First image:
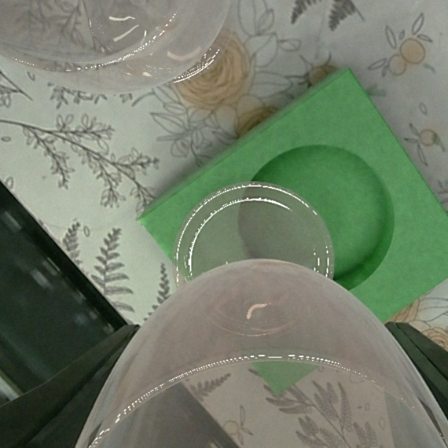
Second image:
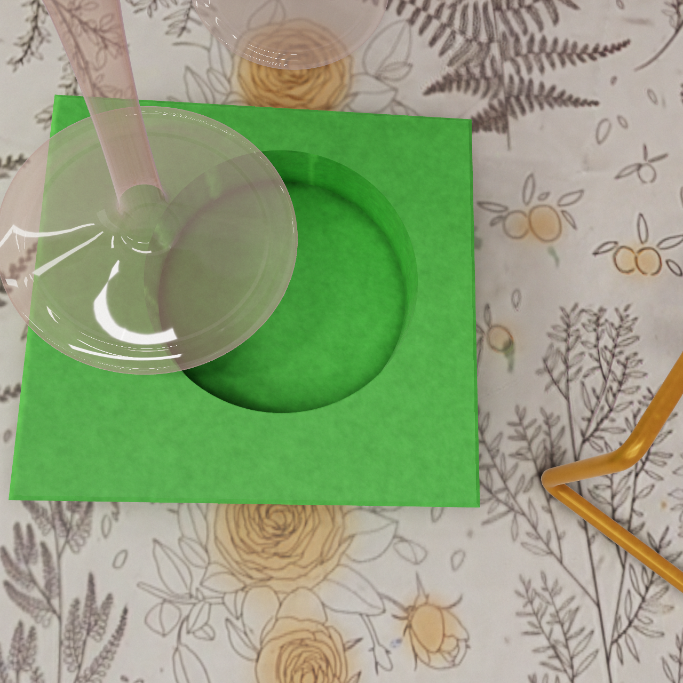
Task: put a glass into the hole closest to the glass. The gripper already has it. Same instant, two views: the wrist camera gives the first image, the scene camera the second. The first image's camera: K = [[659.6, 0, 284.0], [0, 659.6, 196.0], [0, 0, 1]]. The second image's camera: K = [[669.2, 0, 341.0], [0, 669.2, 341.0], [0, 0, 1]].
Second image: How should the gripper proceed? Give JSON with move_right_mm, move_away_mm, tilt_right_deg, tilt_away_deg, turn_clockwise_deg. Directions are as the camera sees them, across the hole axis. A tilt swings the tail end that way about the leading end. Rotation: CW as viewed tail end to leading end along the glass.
{"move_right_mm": 28.0, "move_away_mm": -15.2, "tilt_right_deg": -5, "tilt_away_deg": -5, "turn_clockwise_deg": 0}
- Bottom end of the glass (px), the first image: (253, 262)
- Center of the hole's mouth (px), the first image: (316, 223)
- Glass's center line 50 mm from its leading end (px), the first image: (255, 285)
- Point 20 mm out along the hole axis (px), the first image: (322, 233)
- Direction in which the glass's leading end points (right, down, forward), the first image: [-0.05, -0.07, 1.00]
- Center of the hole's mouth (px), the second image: (283, 276)
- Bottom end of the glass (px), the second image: (152, 235)
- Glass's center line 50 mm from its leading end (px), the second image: (114, 105)
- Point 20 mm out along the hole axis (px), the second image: (282, 251)
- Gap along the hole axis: 12.3 mm
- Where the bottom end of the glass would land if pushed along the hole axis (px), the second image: (161, 252)
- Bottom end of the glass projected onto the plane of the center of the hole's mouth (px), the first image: (253, 254)
